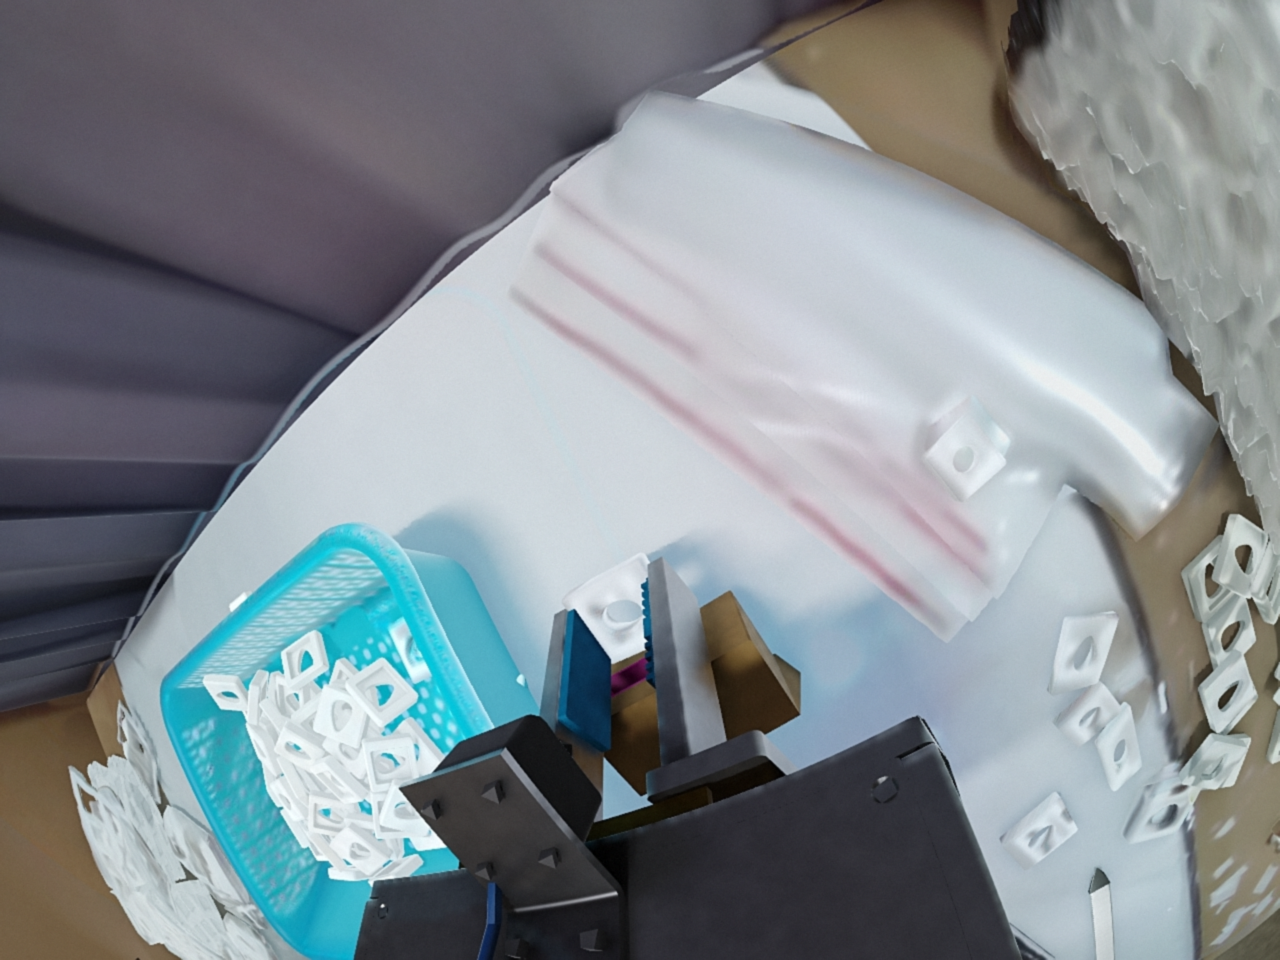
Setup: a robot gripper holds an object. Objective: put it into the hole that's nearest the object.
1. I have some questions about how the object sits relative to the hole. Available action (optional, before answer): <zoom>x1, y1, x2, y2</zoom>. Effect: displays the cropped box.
<zoom>540, 540, 750, 750</zoom>
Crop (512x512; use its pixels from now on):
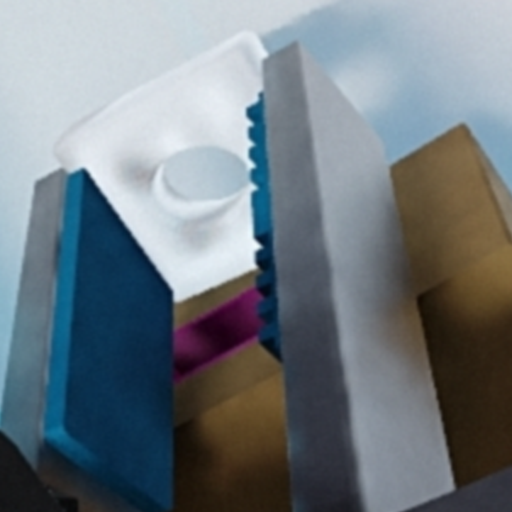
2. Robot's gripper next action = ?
Swing the object's tail end 4 degrees nearer to the camera, pivoting on its leading end. Roll it 14 degrees anticlockwise, as seen from its tail end. Shift the object 4.3 mm to the left. Then push it straight in.
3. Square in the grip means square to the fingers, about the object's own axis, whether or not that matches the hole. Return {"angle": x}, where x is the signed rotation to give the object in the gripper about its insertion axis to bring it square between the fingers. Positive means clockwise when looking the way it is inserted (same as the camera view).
{"angle": -5}
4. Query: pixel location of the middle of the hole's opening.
(263, 308)
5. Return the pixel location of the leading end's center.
(263, 256)
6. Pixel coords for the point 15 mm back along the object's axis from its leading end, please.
(204, 173)
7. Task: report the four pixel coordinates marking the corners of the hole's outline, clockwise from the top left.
(156, 344), (373, 223), (381, 265), (151, 391)
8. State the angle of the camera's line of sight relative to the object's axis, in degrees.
70
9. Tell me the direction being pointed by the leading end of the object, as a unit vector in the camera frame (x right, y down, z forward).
[0.54, 0.84, 0.10]
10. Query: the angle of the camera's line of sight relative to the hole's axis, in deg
64
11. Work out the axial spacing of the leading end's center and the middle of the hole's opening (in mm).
6.3
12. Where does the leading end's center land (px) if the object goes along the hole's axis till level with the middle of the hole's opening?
(287, 288)
